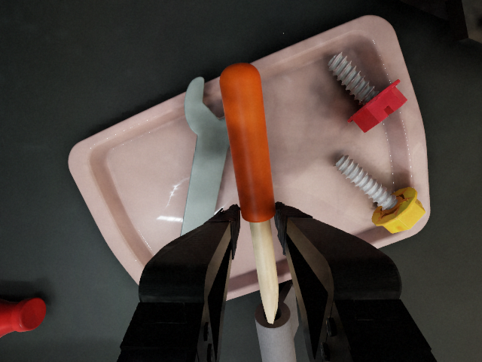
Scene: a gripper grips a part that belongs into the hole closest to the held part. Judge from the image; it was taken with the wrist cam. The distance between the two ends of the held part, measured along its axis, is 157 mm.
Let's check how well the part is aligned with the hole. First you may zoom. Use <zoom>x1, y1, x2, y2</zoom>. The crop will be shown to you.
<zoom>210, 252, 320, 362</zoom>
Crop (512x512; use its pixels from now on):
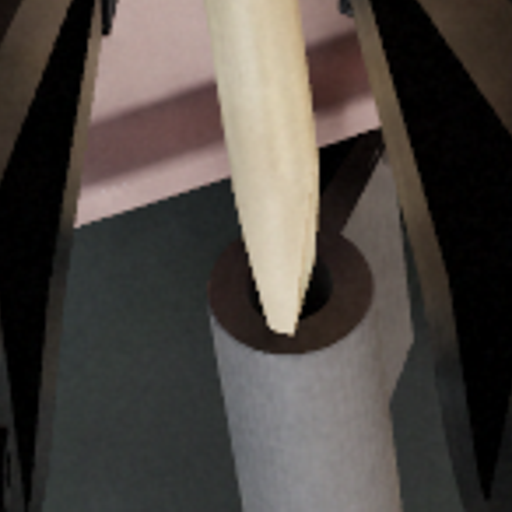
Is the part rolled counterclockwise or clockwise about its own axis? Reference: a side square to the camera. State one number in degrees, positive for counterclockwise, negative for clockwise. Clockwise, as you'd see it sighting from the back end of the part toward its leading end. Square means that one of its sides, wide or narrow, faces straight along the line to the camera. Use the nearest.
-21
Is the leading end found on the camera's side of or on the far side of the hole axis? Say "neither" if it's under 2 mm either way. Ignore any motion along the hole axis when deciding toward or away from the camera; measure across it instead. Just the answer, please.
camera's side
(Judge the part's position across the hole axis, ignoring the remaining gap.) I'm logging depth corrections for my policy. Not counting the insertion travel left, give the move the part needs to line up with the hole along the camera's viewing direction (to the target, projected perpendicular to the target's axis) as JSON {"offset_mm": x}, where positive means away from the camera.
{"offset_mm": 5.7}
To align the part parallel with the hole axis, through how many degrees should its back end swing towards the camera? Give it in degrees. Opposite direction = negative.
-3
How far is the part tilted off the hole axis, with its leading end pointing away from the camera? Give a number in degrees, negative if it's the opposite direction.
3
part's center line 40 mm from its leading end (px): [261, 74]
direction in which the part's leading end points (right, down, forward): [0.15, 0.93, 0.34]
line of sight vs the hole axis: 45°
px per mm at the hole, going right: 6.6
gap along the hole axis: 3.4 mm
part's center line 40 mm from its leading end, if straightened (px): [258, 63]
